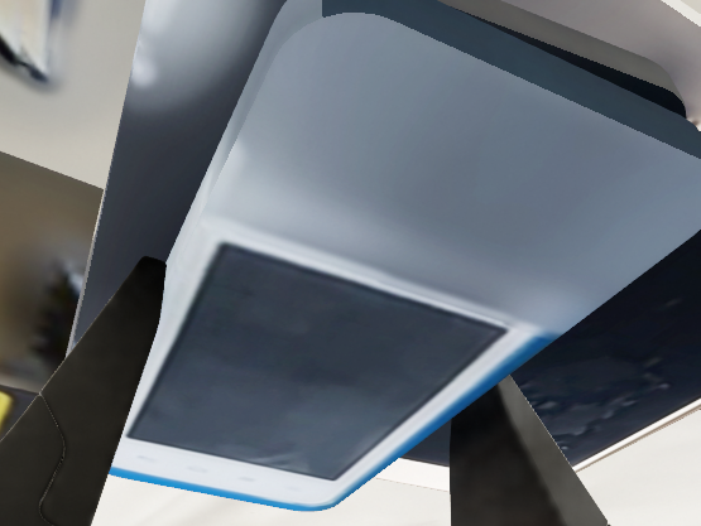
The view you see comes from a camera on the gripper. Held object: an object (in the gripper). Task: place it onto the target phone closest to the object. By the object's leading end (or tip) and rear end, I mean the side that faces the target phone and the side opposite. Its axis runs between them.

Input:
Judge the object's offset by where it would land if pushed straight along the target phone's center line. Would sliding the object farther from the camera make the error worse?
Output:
No

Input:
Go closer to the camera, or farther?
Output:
Farther.

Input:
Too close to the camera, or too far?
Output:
Too close.

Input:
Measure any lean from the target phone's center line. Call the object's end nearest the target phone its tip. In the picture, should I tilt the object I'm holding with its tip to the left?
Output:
Yes

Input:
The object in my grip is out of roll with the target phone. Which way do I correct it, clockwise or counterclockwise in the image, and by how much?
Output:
Counterclockwise, by 3°.

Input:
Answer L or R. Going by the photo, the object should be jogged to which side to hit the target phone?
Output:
L

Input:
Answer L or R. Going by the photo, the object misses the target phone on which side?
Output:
R

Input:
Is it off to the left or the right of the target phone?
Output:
right
